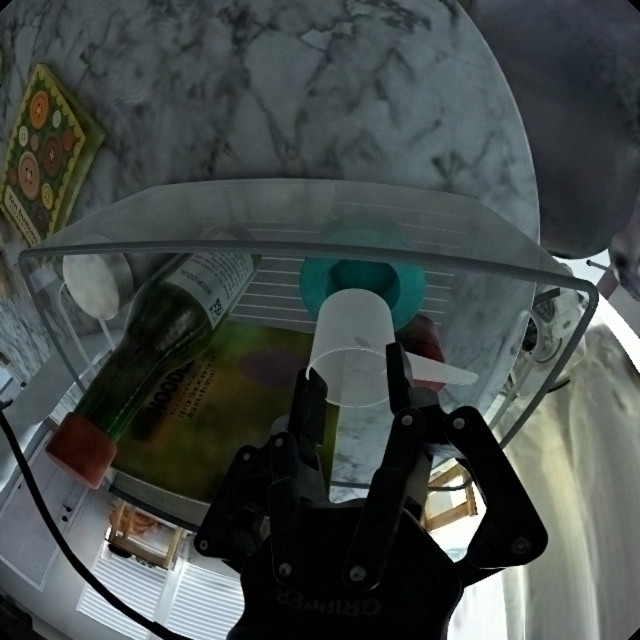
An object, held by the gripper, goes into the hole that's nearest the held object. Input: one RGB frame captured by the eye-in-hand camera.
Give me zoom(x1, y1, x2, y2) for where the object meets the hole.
zoom(230, 190, 430, 390)
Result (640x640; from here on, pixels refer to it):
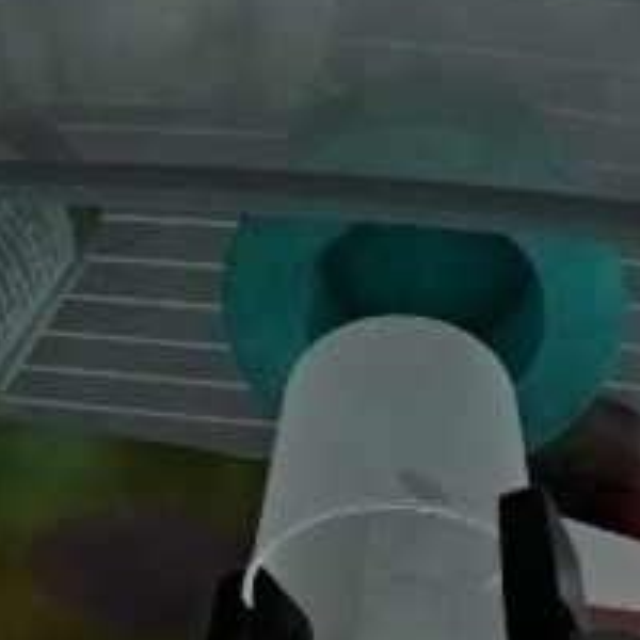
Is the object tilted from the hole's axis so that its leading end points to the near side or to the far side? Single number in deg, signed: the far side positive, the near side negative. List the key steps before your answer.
If it were straight, the object would be seen about 35° from end-on
It's seen about 40° from end-on
Its rear end leans 40 - 35 = 5° to the far side, so its leading end points to the near side
So: -5
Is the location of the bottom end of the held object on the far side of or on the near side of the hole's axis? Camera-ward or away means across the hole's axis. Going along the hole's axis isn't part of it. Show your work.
Leading end at (400, 408), hole at (423, 319)
Gap along the axis ≈ 11.5 mm
Pushed straight in, it lands at (402, 375)
Its miss has a component of 57.5 px to the far side
Scale that way ≈ 4.36 px/mm
Offset = 57.5 / 4.36 = 13.2 mm
So: Far side
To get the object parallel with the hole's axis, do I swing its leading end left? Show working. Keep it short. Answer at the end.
Leading end at (400, 408)
30 mm back along its center line: (396, 523)
If it were straight, that would be at (391, 513)
The difference has a component of 5.4 px right
At about 6.02 px/mm, that's 5.4 / 6.02 = 0.9 mm
Its rear end leans asin(0.9 / 30) = 2° that way, so its leading end points left
So: No
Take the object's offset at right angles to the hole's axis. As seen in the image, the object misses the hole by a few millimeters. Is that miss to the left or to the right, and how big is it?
To the left, 3.4 mm
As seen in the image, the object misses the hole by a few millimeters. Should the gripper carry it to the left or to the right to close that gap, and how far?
To the right, 3.4 mm
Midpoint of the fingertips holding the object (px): (396, 553)
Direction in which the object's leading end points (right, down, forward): [0.11, -0.64, 0.76]
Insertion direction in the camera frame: [0.14, -0.58, 0.80]
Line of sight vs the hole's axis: 30°
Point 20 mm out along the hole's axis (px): (420, 376)
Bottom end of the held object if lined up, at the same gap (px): (422, 350)
